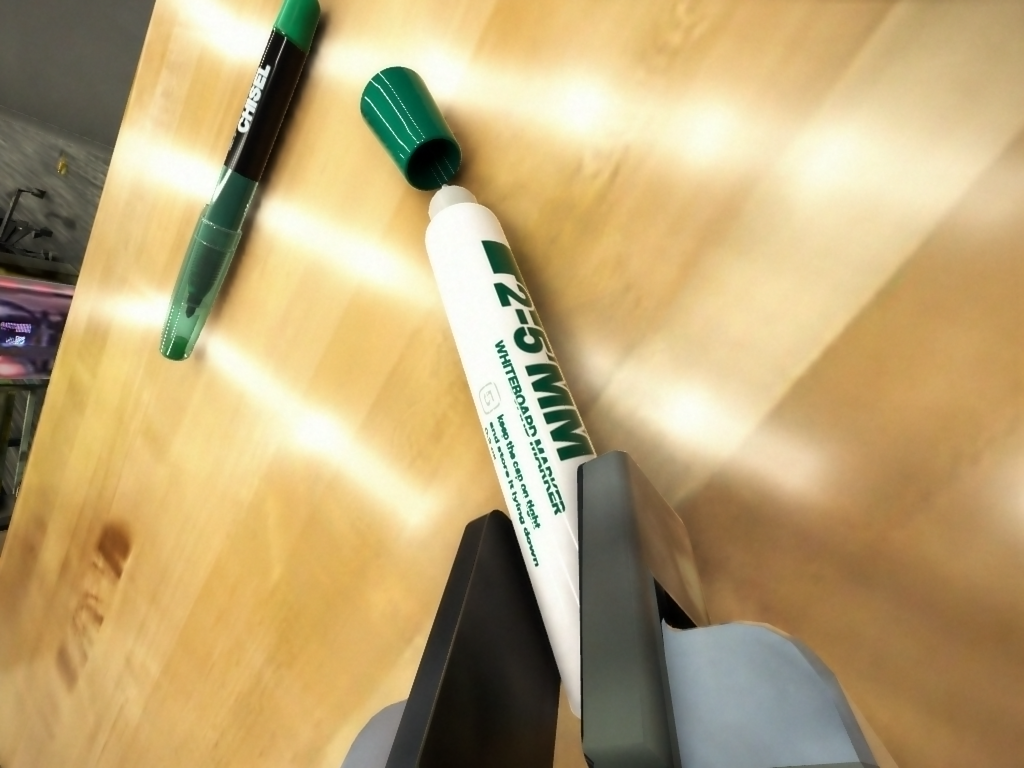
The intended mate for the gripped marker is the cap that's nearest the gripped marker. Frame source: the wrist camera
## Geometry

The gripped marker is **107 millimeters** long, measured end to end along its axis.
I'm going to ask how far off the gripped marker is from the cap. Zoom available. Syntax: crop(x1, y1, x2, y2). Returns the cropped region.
crop(320, 100, 590, 370)
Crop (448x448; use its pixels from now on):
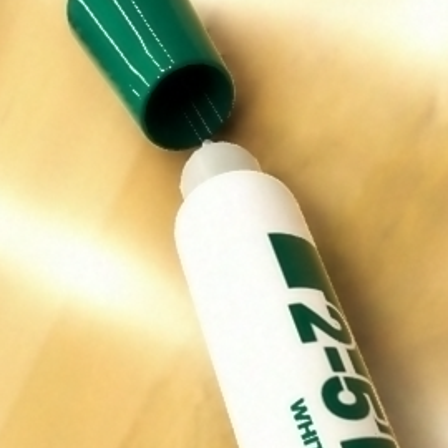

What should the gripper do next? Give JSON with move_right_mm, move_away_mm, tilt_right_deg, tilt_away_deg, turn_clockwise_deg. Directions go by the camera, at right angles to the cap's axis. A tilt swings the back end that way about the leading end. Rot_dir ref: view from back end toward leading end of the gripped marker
{"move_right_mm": 0.5, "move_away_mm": -2.8, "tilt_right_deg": 9, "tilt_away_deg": 9, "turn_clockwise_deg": 0}
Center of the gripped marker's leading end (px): (206, 142)
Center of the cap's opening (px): (189, 108)
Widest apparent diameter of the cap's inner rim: 96 px
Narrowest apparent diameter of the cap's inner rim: 74 px
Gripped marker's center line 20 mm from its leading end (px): (244, 243)
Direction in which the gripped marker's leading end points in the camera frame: [-0.31, -0.87, 0.37]
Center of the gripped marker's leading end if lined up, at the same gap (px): (201, 128)
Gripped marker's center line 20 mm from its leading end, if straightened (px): (271, 244)
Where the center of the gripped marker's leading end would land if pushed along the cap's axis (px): (194, 122)
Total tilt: 13°
